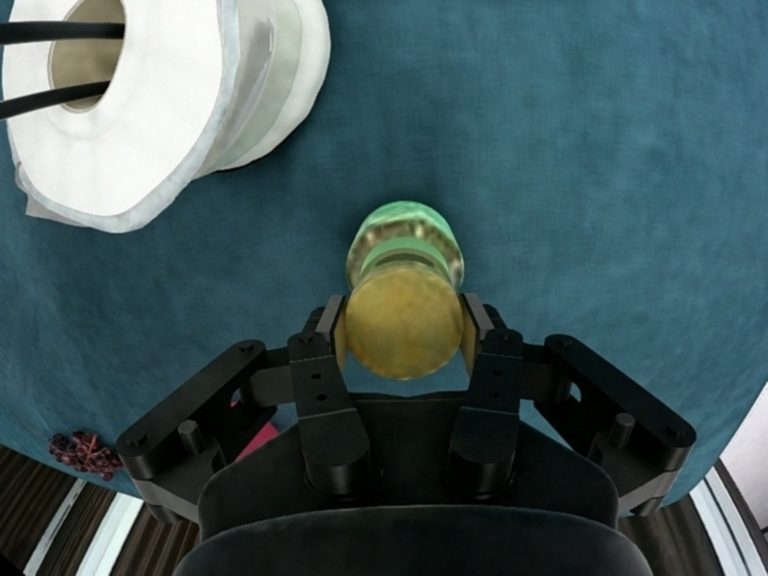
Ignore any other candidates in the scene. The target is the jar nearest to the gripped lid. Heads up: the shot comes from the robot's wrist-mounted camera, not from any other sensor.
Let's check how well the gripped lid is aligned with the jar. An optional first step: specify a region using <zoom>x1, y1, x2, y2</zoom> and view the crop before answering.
<zoom>300, 190, 510, 400</zoom>
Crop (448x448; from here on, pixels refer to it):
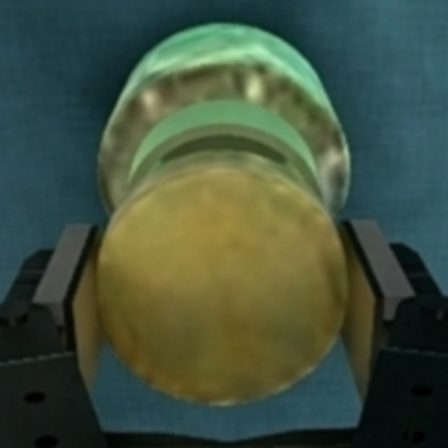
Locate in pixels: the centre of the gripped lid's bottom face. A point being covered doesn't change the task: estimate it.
(220, 265)
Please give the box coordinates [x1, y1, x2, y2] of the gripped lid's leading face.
[102, 149, 338, 369]
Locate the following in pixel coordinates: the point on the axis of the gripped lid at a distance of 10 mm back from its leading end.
(221, 285)
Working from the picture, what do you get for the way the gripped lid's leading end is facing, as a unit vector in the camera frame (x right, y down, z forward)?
[0.04, -0.31, 0.95]
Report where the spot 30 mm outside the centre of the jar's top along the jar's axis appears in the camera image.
(222, 297)
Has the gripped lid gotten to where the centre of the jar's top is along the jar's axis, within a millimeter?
no
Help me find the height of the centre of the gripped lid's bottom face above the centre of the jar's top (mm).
13.9
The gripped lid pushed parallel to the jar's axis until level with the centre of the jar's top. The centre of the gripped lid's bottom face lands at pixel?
(221, 230)
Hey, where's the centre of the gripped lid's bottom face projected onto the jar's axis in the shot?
(223, 250)
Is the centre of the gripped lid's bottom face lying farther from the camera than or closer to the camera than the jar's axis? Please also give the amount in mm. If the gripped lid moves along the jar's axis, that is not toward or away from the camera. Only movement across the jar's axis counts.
3.5 mm farther
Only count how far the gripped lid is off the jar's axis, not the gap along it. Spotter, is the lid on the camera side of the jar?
No
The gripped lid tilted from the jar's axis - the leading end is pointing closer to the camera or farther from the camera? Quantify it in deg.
10° farther
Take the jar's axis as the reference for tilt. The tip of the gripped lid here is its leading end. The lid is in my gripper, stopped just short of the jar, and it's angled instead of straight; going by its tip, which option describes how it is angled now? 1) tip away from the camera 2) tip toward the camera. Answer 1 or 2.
1
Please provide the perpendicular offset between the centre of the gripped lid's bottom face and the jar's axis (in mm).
3.5
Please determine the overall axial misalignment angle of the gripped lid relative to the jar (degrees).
10
